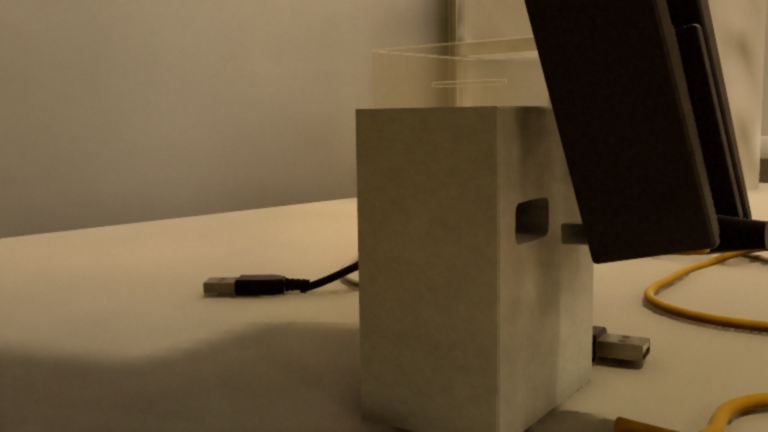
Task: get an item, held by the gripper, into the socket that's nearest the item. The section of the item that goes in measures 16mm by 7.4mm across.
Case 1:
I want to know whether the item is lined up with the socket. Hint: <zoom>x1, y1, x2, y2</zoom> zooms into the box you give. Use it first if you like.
<zoom>378, 42, 768, 432</zoom>
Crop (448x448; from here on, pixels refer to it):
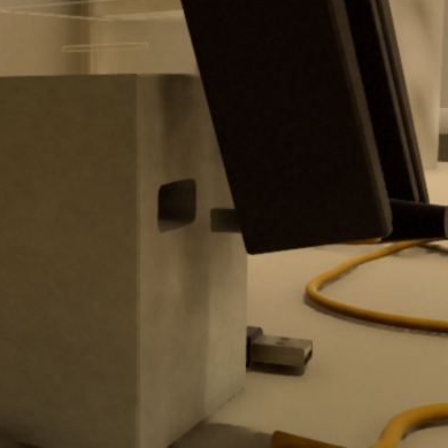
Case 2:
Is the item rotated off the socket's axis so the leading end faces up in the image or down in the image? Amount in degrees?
3° down
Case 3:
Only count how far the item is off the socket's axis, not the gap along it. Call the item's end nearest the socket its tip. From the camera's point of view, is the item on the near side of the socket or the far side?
The far side.
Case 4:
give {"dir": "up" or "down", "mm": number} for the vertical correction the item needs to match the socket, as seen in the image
{"dir": "up", "mm": 1.9}
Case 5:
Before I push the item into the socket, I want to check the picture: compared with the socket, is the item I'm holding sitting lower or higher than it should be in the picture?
lower
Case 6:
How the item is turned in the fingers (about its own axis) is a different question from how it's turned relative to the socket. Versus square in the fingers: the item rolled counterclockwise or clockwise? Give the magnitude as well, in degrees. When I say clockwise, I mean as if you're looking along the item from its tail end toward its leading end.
6° clockwise
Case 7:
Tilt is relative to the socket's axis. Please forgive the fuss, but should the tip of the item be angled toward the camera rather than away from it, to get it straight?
Yes
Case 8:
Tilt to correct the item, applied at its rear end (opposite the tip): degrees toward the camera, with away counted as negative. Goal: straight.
-2°
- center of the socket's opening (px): (177, 204)
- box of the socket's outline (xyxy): [157, 176, 196, 234]
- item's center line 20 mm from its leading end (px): (330, 219)
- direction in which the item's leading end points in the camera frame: [-0.81, -0.01, 0.59]
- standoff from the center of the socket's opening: 6.9 mm
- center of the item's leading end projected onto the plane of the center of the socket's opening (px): (188, 215)
